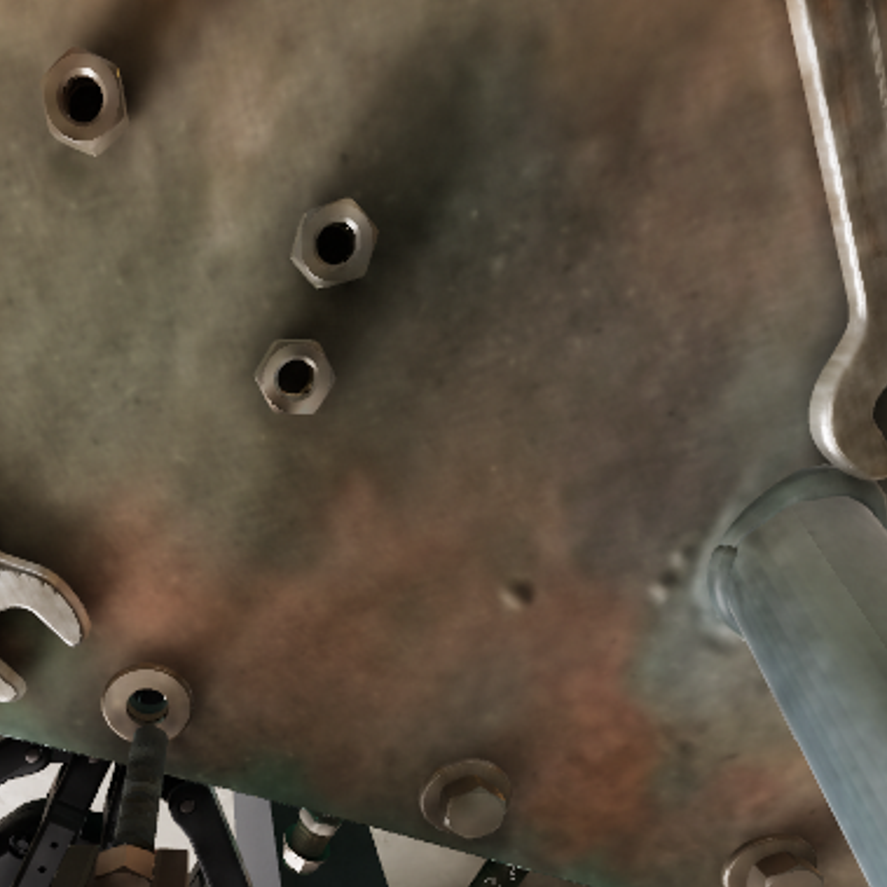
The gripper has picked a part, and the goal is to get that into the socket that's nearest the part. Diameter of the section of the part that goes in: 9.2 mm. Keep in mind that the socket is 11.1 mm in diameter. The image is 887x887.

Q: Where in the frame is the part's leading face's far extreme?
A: (149, 749)
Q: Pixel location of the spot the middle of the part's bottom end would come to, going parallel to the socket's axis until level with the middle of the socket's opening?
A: (151, 730)
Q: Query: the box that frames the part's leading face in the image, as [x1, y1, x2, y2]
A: [133, 723, 168, 749]
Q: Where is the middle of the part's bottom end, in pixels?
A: (150, 736)
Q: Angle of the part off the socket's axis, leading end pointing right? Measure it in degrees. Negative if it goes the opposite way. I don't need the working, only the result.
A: 1
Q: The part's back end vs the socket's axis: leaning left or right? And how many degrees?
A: Left, 1°
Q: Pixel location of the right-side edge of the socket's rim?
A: (169, 710)
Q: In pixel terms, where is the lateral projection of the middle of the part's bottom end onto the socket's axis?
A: (146, 713)
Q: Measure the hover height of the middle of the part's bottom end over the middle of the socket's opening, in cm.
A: 0.29 cm
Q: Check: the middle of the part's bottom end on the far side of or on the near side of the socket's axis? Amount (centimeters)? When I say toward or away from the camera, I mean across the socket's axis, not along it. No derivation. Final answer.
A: Far side, 0.67 cm
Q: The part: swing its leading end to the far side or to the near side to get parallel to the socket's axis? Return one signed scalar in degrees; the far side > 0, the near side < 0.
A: 10
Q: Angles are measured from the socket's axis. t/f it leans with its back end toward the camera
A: false
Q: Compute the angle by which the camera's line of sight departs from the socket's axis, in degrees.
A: 31°
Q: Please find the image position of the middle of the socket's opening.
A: (147, 707)
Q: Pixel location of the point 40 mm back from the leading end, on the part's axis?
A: (130, 868)
